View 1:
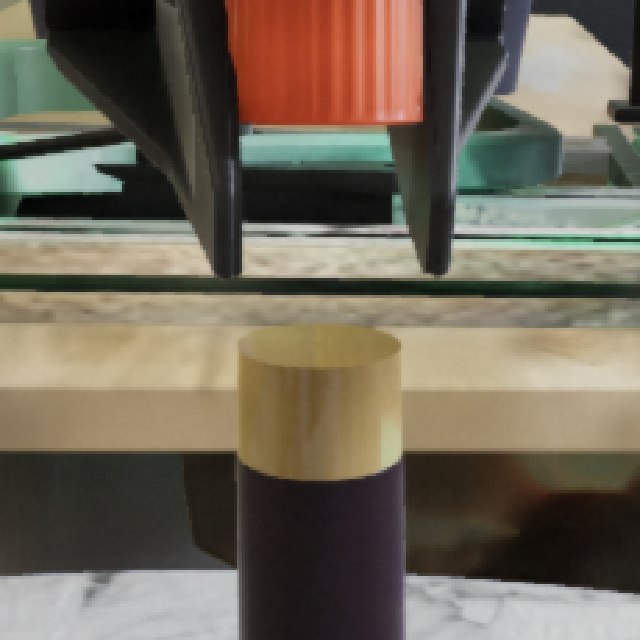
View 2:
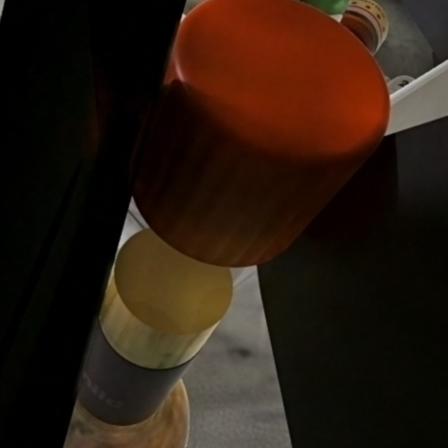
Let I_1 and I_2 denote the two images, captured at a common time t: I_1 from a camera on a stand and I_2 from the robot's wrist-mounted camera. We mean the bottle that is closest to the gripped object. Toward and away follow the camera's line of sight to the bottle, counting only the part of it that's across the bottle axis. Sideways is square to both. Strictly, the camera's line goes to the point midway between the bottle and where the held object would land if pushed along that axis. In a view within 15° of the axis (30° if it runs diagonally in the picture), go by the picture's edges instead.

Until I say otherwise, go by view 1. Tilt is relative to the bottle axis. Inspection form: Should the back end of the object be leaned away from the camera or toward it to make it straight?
The back end should be leaned 5° toward the camera.
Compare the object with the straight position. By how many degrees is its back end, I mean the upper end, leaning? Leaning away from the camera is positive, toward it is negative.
+5°
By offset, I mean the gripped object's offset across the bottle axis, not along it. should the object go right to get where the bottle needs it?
no
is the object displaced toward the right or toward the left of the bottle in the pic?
toward the right
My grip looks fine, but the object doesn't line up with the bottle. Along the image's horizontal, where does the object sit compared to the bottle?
To the right of it.
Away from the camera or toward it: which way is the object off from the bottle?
away
